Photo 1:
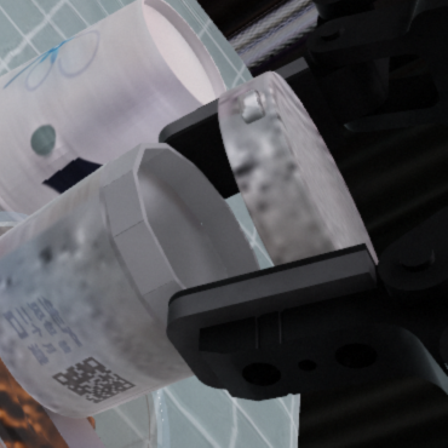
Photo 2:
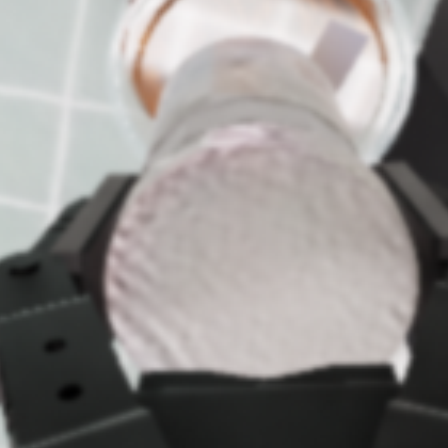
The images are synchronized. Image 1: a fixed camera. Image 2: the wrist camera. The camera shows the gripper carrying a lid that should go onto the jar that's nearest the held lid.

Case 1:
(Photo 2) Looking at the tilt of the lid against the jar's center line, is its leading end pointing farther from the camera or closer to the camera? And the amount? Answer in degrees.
Farther, 8°
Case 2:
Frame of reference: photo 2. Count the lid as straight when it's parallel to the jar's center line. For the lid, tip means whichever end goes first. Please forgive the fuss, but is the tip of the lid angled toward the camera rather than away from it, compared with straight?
No
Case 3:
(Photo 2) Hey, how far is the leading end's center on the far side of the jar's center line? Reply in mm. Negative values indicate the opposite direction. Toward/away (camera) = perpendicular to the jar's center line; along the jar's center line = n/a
-3.1
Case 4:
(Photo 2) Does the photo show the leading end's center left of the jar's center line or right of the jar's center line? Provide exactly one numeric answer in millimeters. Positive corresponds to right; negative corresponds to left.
+0.4
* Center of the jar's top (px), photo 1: [205, 238]
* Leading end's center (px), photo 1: [280, 213]
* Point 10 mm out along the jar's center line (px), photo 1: [245, 216]
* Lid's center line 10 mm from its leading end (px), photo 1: [328, 193]
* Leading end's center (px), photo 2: [259, 259]
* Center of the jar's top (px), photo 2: [254, 220]
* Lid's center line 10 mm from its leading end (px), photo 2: [261, 290]
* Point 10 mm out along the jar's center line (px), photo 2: [256, 251]
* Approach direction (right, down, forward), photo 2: [-0.02, -0.42, 0.91]
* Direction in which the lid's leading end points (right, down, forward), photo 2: [0.00, -0.29, 0.96]
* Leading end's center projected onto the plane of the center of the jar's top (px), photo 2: [255, 208]
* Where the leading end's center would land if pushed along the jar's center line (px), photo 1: [213, 248]
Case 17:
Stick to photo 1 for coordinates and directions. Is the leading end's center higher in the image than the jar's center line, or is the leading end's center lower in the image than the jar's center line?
Lower
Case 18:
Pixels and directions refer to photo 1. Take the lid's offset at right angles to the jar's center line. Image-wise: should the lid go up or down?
Up
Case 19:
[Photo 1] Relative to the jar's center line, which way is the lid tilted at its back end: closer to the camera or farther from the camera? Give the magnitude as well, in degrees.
Farther, 6°
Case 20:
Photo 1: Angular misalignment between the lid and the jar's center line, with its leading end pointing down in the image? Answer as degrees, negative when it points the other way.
-6
